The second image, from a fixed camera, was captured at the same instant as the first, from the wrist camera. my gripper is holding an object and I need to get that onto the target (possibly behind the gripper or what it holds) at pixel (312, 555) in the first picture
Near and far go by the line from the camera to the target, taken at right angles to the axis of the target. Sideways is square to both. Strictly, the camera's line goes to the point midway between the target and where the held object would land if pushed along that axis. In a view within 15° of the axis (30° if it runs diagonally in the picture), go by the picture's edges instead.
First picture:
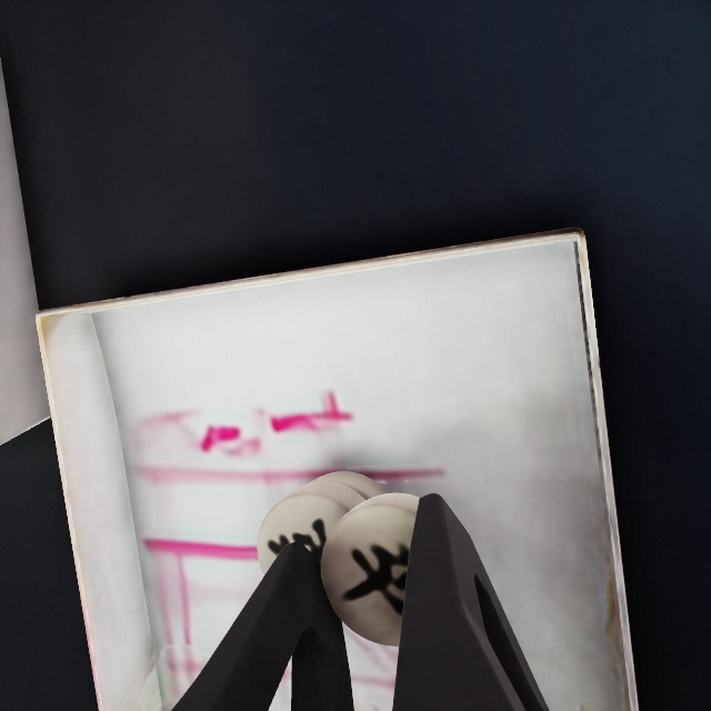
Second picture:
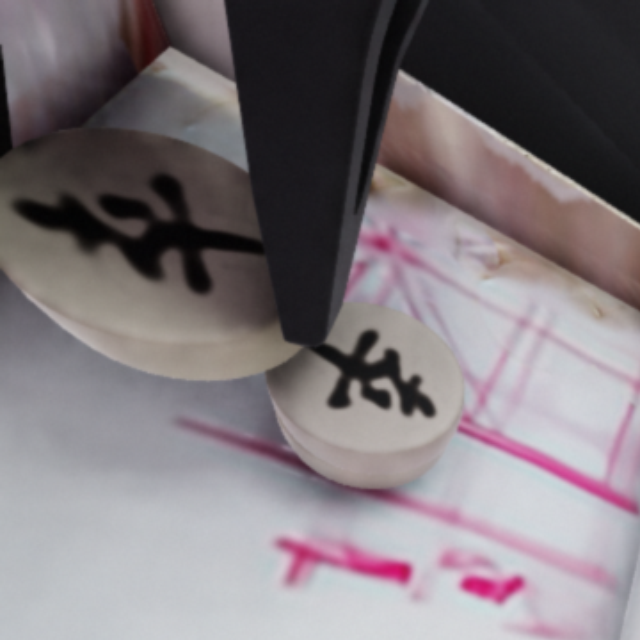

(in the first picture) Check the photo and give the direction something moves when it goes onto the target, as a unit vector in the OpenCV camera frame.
[0.29, -0.10, 0.95]

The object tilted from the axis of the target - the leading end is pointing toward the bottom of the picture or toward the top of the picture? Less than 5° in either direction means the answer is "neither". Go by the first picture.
neither

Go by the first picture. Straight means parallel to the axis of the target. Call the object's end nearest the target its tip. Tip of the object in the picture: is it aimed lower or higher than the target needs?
lower

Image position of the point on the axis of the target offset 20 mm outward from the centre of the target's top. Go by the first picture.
(275, 594)

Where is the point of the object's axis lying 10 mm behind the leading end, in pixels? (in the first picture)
(387, 575)

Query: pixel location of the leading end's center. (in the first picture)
(401, 558)

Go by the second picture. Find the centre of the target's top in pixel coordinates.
(373, 374)

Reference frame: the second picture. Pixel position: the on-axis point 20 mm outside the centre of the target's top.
(364, 291)

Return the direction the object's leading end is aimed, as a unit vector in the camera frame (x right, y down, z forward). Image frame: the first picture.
[0.31, -0.04, 0.95]

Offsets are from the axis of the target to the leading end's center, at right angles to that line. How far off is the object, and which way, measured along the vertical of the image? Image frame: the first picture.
3.3 mm toward the top

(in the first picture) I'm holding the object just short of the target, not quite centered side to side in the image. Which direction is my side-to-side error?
Rightward.

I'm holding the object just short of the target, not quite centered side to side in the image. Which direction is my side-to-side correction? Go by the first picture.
Leftward.

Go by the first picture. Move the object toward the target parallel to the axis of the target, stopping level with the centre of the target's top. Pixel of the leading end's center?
(406, 550)

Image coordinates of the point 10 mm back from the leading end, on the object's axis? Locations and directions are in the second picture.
(162, 235)

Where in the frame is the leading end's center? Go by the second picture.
(195, 288)

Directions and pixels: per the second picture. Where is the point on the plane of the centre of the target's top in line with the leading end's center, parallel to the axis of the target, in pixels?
(208, 310)
